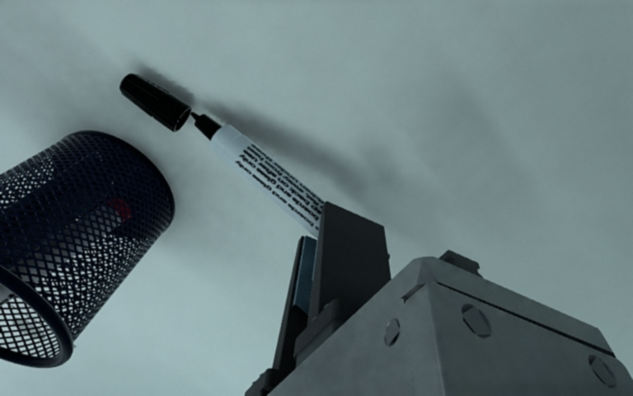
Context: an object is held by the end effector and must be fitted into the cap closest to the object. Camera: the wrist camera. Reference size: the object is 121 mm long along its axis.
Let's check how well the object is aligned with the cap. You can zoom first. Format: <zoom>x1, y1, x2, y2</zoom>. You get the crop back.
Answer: <zoom>150, 70, 250, 170</zoom>
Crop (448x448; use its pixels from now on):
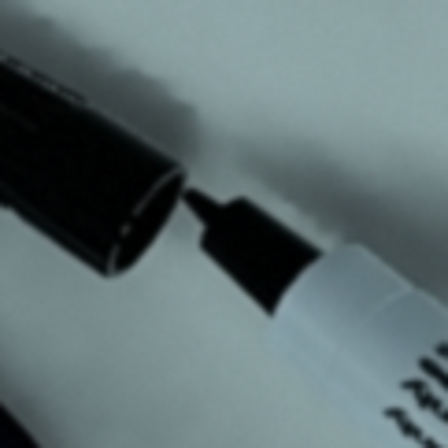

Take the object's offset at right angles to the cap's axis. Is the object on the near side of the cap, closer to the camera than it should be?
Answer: Yes

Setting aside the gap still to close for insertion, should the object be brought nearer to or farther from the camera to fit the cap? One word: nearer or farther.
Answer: farther

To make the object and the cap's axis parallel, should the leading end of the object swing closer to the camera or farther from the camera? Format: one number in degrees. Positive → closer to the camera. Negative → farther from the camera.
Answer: 17

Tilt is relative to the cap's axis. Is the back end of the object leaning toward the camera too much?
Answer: Yes

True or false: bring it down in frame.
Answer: True

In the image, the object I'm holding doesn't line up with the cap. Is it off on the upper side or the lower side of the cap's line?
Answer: upper

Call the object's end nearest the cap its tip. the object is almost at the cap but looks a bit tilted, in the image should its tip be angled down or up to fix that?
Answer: its tip should be angled down.

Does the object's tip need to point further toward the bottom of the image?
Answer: Yes

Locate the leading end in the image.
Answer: (188, 194)

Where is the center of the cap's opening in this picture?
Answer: (148, 223)

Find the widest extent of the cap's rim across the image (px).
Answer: 117 px

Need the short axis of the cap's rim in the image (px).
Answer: 28 px

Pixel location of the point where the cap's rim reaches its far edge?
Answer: (160, 230)

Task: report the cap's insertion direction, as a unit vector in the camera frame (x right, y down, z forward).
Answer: [-0.82, -0.55, -0.18]

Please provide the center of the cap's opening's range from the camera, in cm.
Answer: 20.4 cm

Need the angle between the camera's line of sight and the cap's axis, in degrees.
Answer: 77°

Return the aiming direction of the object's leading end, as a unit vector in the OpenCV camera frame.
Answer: [-0.77, -0.63, 0.12]

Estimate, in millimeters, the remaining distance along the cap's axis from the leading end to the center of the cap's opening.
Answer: 2.8 mm

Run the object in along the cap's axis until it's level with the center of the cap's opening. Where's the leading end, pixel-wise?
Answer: (166, 179)

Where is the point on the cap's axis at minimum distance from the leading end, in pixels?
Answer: (169, 237)

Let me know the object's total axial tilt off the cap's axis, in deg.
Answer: 18°
